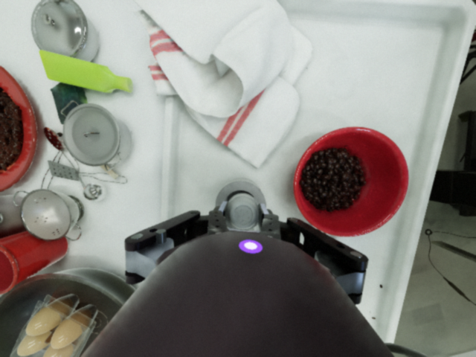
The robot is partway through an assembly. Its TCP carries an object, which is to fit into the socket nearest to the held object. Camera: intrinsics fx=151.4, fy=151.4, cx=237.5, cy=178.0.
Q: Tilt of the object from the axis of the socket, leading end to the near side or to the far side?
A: far side
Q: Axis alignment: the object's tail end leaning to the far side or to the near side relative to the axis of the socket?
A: near side
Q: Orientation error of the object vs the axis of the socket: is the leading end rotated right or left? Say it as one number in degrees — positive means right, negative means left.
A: -0.2
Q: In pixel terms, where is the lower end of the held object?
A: (242, 209)
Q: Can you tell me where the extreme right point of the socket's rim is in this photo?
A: (256, 207)
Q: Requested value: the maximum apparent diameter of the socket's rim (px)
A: 33 px
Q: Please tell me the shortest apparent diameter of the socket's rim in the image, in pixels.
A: 32 px
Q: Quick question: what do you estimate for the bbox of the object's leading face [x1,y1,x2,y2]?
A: [226, 193, 258, 225]
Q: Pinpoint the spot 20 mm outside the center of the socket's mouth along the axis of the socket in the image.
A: (240, 210)
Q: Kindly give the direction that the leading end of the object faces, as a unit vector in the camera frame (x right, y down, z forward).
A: [0.03, 0.12, 0.99]
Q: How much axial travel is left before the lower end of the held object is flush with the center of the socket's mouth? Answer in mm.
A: Hard to tell at this size: roughly 0 to 15 mm. A closer look would help.
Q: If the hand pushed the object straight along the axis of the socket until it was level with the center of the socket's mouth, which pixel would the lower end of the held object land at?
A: (242, 207)
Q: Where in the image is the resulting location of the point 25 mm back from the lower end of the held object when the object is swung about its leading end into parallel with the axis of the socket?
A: (242, 215)
